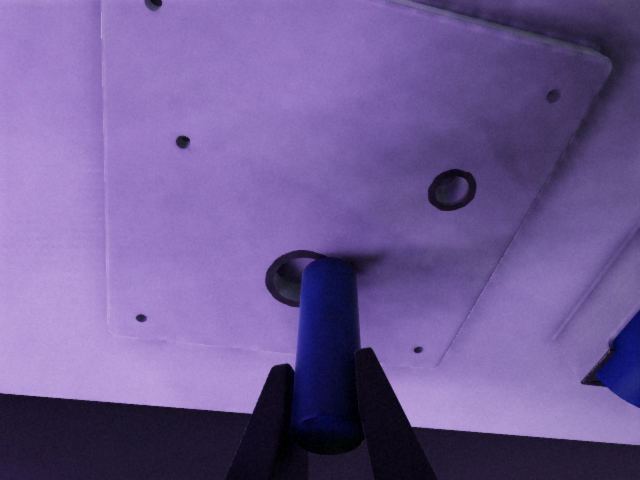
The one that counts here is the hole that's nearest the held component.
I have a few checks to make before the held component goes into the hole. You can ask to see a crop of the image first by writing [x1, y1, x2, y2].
[230, 190, 520, 480]
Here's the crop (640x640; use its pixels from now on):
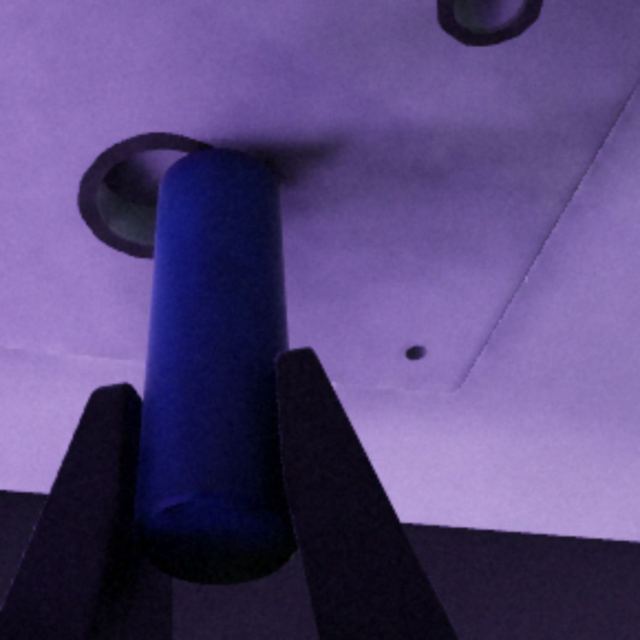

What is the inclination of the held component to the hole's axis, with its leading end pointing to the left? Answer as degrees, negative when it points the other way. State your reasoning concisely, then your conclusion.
Leading end at (219, 192)
30 mm back along its center line: (216, 377)
If it were straight, that would be at (241, 375)
The difference has a component of 25.3 px to the left
At about 9.24 px/mm, that's 25.3 / 9.24 = 2.7 mm
Its tail end leans asin(2.7 / 30) = 5° that way, so its leading end points to the right
Answer: -5

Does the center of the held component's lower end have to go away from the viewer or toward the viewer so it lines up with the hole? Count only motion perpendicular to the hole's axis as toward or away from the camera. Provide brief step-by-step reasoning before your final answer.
Leading end at (219, 192), hole at (161, 199)
Gap along the axis ≈ 1.9 mm
Pushed straight in, it lands at (218, 182)
Its miss has a component of 11.3 px toward the viewer
Scale that way ≈ 5.69 px/mm
Offset = 11.3 / 5.69 = 2.0 mm
Answer: Away

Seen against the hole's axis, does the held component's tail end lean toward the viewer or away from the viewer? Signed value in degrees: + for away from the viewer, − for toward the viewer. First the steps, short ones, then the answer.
Leading end at (219, 192)
30 mm back along its center line: (216, 377)
If it were straight, that would be at (241, 375)
The difference has a component of 0.3 px away from the viewer
At about 5.99 px/mm, that's 0.3 / 5.99 = 0.1 mm
Its tail end leans asin(0.1 / 30) = 0° that way
Answer: 0
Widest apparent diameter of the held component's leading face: 121 px
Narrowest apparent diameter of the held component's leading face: 90 px
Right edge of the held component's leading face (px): (280, 190)
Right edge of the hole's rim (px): (225, 193)
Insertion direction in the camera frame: [-0.07, -0.60, 0.80]
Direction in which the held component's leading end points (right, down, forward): [0.03, -0.61, 0.79]
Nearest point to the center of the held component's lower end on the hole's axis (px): (161, 209)
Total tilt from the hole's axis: 5°
